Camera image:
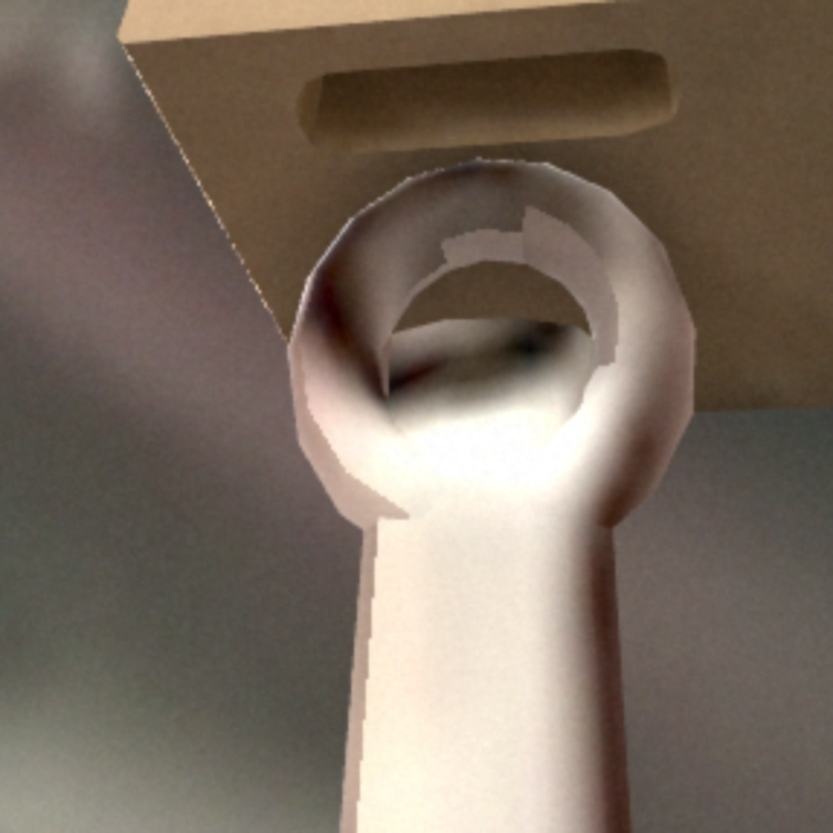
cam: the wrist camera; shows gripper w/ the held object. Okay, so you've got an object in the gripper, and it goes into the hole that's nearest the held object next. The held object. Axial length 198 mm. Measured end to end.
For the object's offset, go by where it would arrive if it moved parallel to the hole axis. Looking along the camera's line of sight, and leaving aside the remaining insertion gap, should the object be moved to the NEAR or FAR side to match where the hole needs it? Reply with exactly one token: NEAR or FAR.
NEAR
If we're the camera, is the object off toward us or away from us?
away from us
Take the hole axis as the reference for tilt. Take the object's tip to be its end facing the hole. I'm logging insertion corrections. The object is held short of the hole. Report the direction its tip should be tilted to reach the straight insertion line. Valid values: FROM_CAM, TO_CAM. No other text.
FROM_CAM
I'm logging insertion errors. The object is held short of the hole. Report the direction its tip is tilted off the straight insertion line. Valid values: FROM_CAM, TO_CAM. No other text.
TO_CAM
